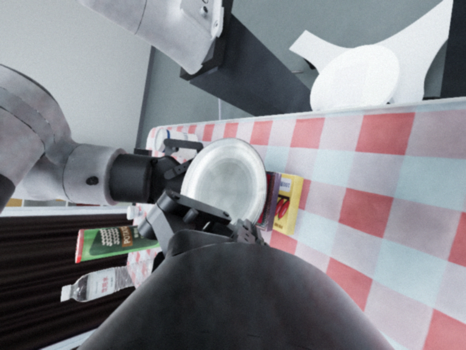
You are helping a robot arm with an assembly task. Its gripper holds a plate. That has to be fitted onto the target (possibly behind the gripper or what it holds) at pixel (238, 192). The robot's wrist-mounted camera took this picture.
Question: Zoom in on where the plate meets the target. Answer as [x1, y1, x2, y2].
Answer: [150, 130, 340, 320]
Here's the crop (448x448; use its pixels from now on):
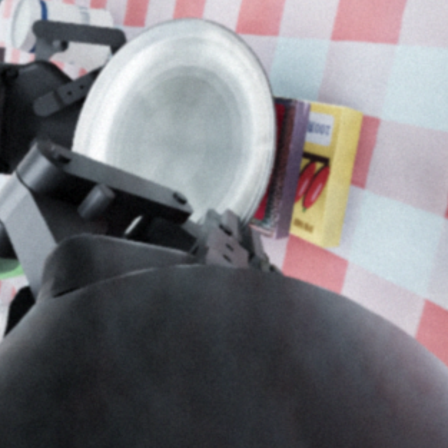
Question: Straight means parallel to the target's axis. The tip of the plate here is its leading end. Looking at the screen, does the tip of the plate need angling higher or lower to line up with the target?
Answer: Higher
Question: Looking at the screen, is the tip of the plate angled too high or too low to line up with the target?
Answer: Too low
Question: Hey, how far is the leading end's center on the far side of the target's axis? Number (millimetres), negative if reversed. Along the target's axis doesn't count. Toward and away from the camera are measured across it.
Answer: -19
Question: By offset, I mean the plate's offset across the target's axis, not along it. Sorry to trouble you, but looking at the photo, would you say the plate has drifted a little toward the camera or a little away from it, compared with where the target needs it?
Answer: toward
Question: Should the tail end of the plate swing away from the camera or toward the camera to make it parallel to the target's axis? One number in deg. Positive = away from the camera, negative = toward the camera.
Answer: 9
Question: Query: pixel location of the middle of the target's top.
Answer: (208, 146)
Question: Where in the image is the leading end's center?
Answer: (172, 146)
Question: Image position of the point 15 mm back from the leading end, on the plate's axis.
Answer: (154, 141)
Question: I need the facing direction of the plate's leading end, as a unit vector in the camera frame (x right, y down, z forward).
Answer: [0.61, 0.26, 0.75]
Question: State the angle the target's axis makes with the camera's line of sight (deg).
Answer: 45 degrees
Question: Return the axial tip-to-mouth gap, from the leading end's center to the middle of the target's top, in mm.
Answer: 46 mm
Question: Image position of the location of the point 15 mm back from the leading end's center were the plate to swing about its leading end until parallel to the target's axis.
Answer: (150, 145)
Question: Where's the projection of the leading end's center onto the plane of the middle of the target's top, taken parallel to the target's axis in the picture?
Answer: (230, 149)
